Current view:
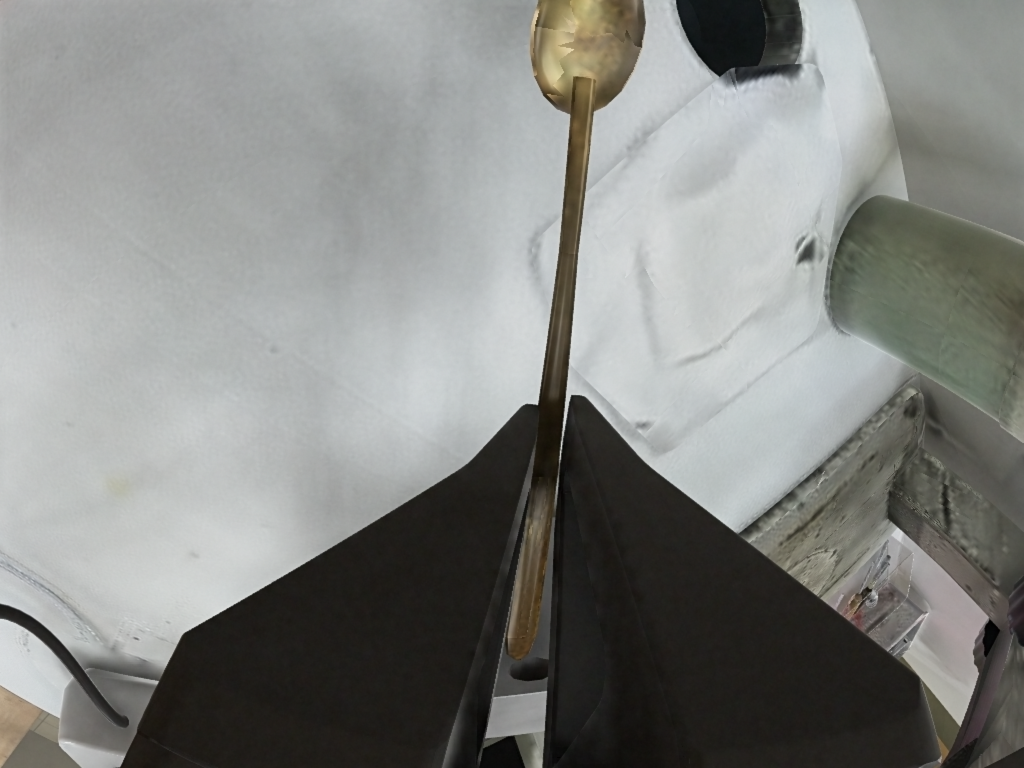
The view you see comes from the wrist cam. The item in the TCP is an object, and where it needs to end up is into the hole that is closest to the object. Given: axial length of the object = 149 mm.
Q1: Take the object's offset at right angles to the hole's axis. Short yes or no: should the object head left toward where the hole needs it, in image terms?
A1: No
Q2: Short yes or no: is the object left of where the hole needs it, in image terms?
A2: Yes
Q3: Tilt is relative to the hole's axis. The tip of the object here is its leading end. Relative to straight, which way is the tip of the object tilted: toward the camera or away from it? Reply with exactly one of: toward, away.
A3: toward
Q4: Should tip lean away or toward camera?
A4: away
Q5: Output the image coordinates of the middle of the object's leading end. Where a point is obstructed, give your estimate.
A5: [517, 657]
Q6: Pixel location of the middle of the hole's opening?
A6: [532, 669]
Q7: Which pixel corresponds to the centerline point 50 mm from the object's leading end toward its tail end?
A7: [539, 503]
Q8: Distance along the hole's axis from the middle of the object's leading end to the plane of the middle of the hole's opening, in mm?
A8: 5 mm
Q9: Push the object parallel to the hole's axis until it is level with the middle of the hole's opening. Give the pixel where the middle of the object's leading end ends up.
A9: [515, 667]
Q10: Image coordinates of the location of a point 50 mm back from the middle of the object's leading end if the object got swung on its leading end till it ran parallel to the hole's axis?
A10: [540, 525]
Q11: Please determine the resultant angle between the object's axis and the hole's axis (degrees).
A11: 7.7 deg
